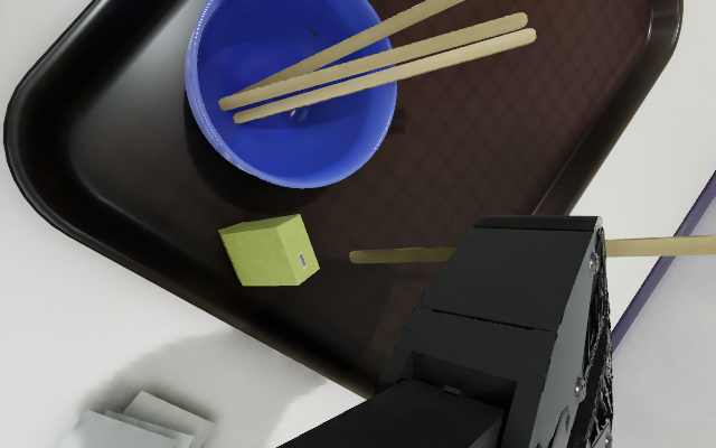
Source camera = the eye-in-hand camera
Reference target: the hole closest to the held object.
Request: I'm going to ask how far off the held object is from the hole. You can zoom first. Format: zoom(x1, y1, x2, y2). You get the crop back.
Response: zoom(270, 160, 440, 330)
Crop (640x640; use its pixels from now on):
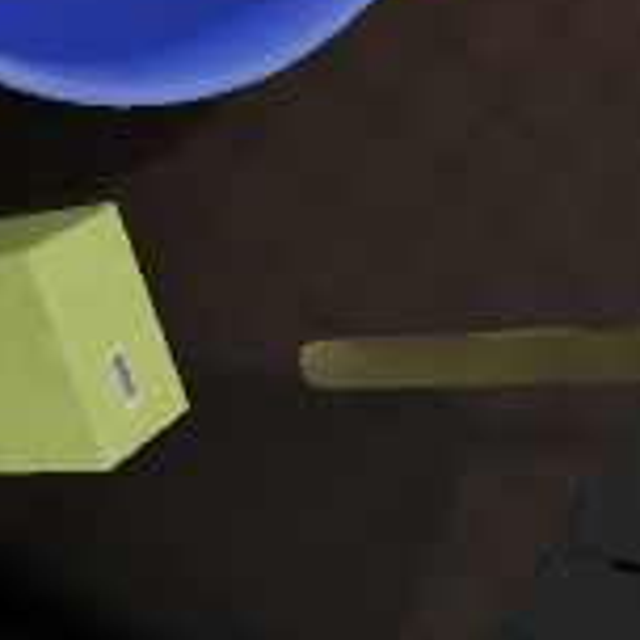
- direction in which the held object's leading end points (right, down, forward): [-0.86, 0.07, 0.50]
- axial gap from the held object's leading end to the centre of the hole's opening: 27.6 mm
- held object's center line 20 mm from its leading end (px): x=456, y=360
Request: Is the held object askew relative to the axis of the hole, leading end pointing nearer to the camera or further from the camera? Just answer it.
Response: nearer
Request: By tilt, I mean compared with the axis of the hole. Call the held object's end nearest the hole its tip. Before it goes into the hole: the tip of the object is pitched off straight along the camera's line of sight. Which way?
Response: Toward the lens
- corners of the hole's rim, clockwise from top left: x=110, y=356, x=121, y=349, x=138, y=396, x=128, y=404
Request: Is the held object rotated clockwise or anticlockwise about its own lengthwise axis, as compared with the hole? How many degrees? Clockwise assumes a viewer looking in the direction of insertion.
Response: Can't tell exactly from this view: probably between 8 degrees clockwise and 22 degrees anticlockwise. I'd look again from closer, or from another side.
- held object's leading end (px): x=302, y=365
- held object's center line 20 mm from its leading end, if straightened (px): x=446, y=356
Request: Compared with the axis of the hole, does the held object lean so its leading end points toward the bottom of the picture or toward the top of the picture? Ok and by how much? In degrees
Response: up, 1 degree
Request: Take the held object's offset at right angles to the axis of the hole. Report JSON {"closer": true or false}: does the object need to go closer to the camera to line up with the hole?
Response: {"closer": true}
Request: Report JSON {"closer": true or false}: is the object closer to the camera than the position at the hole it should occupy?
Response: {"closer": false}
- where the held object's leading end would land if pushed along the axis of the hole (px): x=134, y=375
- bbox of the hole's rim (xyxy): [110, 349, 138, 404]
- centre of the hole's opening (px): x=124, y=377
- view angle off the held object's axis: 58 degrees
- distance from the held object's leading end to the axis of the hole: 1.8 mm
